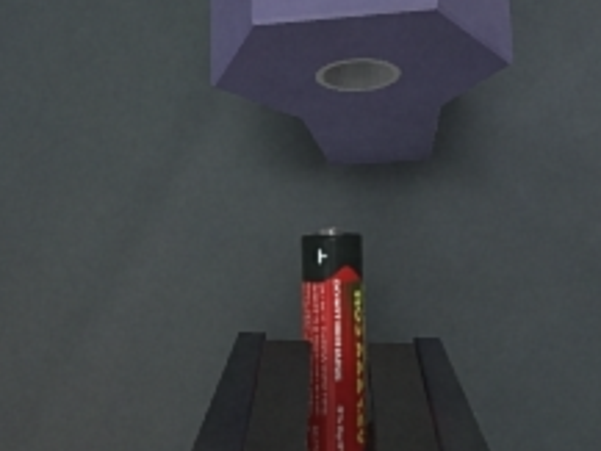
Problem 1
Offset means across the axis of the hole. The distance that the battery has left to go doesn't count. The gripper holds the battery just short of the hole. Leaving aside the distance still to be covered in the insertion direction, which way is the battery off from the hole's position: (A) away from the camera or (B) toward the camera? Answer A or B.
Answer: A
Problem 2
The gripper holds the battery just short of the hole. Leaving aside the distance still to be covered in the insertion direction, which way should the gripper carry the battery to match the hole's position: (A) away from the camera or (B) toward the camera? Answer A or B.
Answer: B
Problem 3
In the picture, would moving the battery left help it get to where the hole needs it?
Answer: No
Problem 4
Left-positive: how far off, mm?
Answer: 5 mm
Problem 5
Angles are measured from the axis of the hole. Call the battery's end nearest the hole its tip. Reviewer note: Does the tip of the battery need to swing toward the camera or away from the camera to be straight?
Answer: The tip needs to swing 10° away from the camera.
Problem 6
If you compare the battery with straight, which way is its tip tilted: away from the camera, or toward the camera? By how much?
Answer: Toward the camera, 10 degrees
